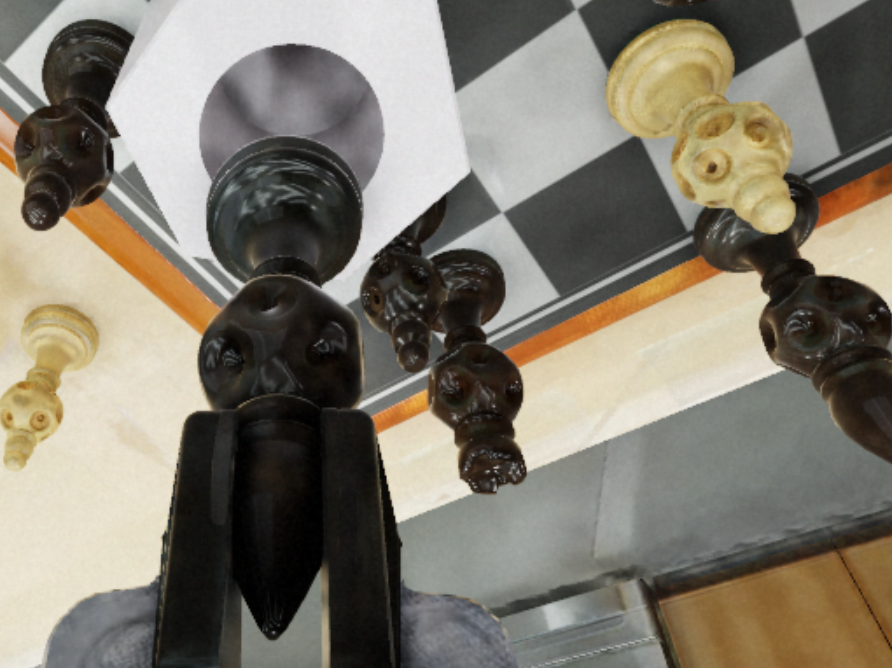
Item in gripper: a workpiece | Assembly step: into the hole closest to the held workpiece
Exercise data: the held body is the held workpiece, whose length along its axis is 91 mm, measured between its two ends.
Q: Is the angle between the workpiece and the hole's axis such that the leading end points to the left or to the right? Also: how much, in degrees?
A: 1° left
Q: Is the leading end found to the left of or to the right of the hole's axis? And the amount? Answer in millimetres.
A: 0.6 mm left
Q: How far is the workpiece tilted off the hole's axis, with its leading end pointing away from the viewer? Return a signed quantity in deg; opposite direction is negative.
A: 1
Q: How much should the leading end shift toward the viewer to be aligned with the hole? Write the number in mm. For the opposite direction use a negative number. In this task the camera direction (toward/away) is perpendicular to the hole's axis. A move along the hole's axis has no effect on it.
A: 12.9
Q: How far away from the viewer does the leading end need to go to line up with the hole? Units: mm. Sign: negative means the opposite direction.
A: -12.9
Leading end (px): (285, 207)
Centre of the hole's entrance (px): (291, 141)
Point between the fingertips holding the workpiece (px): (280, 456)
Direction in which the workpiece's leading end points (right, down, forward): [0.03, -0.71, 0.70]
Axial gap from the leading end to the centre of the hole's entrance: 2.5 mm
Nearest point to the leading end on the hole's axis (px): (291, 148)
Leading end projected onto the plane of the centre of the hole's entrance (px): (286, 201)
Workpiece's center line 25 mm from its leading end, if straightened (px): (282, 285)
